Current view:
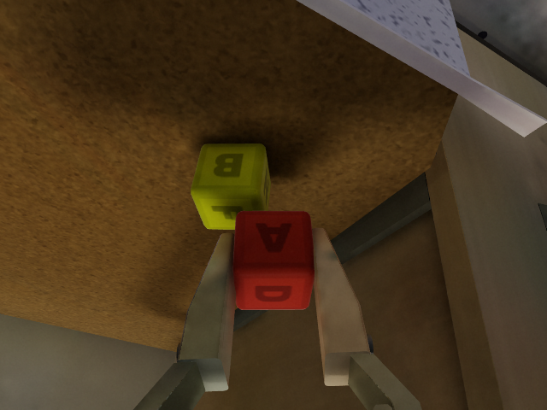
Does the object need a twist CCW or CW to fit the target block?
It needs a 7° twist CCW.

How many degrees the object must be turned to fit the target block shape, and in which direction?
7° counterclockwise

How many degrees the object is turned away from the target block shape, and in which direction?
7° clockwise

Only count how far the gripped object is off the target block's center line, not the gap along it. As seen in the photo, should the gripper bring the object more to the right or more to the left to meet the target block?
It should bring it more to the left.

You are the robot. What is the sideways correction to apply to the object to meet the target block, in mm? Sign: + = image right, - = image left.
-22.2 mm

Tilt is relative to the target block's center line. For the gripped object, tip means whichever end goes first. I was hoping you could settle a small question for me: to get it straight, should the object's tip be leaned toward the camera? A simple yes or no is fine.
Yes

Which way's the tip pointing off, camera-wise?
Away from the camera.

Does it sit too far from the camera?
No.

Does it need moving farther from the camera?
Yes.

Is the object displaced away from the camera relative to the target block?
No

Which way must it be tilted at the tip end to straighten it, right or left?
right
